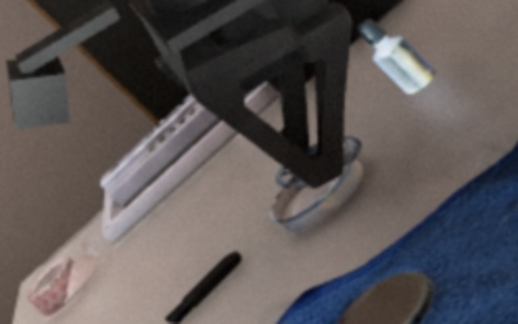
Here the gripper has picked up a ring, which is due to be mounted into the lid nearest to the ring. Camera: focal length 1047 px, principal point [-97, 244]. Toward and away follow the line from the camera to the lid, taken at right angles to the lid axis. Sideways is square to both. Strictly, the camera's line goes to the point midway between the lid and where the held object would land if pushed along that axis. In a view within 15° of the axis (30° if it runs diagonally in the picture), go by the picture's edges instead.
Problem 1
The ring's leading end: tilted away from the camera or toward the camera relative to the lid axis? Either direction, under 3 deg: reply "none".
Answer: away
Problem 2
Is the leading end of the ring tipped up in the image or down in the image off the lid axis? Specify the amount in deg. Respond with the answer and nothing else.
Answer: down, 14 deg
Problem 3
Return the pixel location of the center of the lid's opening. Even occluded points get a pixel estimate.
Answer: [309, 185]
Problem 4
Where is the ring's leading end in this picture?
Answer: [319, 165]
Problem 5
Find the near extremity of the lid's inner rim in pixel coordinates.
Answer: [320, 197]
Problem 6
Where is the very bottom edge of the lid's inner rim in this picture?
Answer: [273, 216]
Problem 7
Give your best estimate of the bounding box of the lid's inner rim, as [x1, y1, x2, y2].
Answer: [272, 151, 346, 218]
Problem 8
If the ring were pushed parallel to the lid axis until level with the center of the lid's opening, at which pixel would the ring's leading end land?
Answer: [338, 184]
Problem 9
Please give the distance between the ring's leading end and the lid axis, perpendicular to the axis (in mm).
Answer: 26.7 mm
